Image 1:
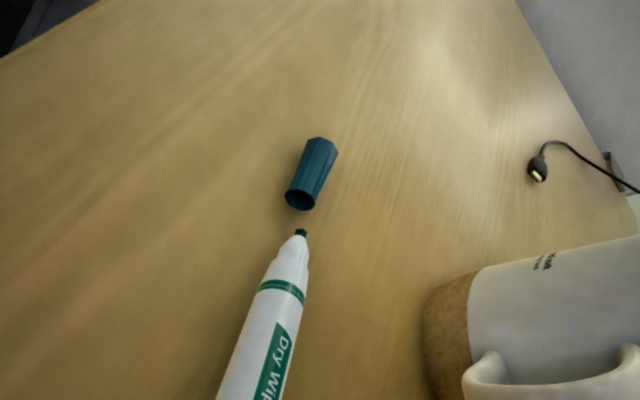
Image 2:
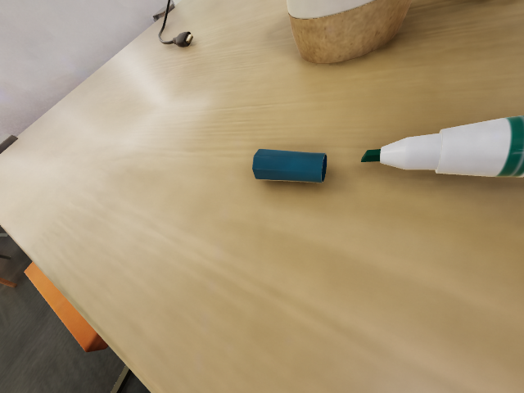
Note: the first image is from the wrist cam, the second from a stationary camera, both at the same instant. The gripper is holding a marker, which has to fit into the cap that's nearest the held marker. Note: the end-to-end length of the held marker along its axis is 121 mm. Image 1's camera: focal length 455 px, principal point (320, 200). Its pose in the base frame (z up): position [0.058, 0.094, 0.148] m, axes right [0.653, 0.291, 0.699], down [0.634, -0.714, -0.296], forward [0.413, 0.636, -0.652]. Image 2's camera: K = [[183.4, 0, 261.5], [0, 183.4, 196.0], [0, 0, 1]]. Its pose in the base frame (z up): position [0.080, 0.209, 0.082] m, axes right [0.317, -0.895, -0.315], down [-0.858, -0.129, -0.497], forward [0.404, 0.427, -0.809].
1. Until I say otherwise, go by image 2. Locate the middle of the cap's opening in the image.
(324, 168)
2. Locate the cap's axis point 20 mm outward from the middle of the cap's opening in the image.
(372, 170)
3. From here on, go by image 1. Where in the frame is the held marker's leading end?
(300, 229)
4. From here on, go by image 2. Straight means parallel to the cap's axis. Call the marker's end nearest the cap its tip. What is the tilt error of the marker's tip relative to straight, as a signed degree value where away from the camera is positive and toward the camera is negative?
+11°
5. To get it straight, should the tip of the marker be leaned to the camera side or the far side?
Lean it 11° to the camera side.
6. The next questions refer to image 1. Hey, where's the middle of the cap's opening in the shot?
(299, 199)
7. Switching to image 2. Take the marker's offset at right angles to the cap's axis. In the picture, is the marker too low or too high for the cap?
It's too high in the picture.
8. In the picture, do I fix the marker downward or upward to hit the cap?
Fix it downward in the picture.
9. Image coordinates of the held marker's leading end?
(360, 157)
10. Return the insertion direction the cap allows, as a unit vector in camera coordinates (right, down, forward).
[-0.89, -0.12, 0.44]
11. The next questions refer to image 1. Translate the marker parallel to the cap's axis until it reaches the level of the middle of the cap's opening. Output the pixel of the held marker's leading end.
(310, 204)
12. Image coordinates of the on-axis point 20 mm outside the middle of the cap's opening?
(284, 233)
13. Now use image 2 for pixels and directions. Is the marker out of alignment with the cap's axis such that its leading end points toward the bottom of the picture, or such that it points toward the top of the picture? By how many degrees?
5° down
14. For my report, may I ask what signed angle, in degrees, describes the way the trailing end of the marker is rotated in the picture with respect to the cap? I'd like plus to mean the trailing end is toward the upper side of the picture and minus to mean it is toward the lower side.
+5°
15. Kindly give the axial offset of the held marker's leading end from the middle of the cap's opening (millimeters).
15
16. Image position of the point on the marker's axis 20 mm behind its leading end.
(421, 154)
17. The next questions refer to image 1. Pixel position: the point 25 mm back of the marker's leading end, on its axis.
(287, 271)
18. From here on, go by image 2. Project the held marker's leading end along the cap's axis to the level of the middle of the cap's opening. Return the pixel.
(325, 156)
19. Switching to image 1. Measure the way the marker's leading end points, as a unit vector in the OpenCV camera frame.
[0.17, -0.60, 0.78]
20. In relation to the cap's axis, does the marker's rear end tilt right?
Yes
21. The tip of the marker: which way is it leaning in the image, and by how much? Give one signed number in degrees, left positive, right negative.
3°
